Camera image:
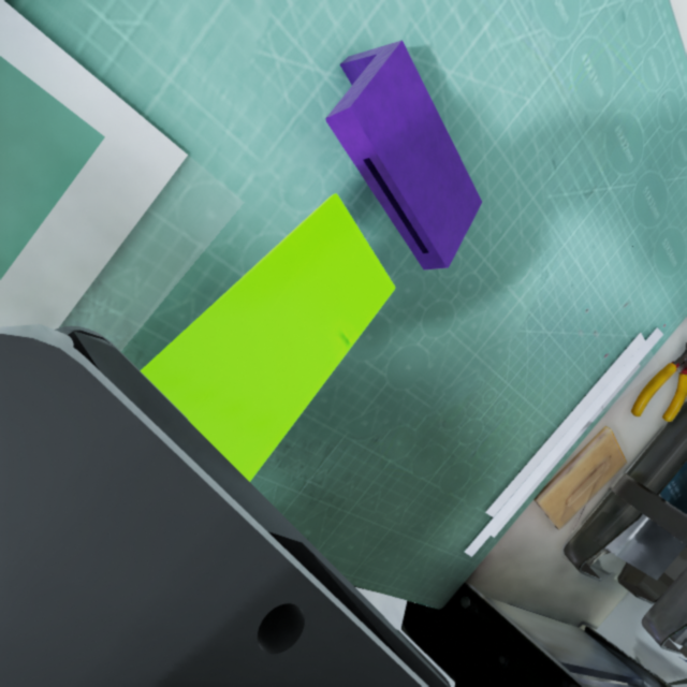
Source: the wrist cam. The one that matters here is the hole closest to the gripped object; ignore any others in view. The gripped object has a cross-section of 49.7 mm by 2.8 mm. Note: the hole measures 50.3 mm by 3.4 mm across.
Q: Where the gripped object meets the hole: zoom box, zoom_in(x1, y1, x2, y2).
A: zoom_in(130, 150, 540, 560)
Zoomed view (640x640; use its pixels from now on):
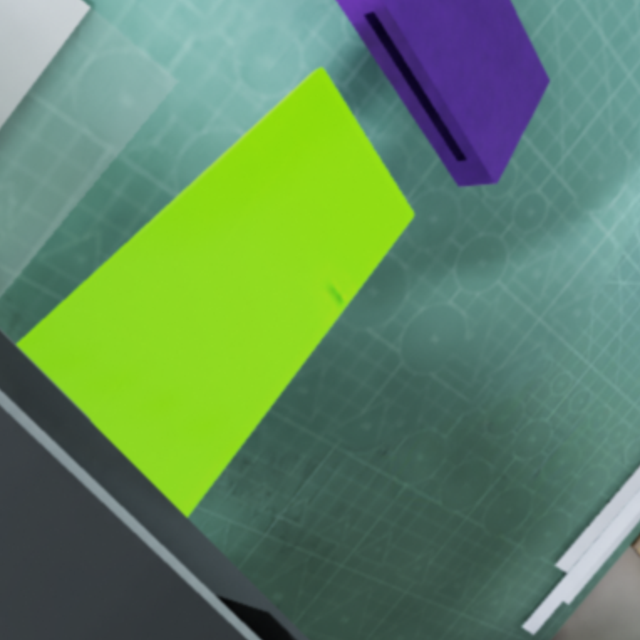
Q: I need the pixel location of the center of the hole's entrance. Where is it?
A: (418, 92)
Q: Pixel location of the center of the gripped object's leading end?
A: (368, 144)
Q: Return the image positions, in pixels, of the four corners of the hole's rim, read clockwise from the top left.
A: (363, 14), (373, 11), (467, 160), (457, 161)
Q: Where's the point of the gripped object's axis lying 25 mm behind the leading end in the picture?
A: (321, 196)
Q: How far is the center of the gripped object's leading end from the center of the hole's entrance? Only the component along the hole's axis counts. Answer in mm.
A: 12 mm
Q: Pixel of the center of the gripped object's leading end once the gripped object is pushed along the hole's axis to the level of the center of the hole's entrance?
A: (386, 116)
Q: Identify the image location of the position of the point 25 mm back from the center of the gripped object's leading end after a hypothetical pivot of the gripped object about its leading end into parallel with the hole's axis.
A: (326, 211)
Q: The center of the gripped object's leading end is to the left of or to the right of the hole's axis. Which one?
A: Left
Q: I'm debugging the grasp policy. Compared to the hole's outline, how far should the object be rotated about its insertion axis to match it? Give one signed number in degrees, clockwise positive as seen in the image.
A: 6°
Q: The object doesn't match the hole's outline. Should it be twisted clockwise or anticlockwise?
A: clockwise
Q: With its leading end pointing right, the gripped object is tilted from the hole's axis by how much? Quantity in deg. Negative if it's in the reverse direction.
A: 7
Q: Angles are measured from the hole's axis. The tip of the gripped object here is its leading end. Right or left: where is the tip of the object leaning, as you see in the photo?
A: right
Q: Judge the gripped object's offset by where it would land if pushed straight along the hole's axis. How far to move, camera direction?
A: 16 mm toward the camera.
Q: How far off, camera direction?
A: 16 mm too far from the camera.
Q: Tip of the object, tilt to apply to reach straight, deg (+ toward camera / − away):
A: 10°
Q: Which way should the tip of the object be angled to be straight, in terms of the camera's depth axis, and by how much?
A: Toward the camera, 10°
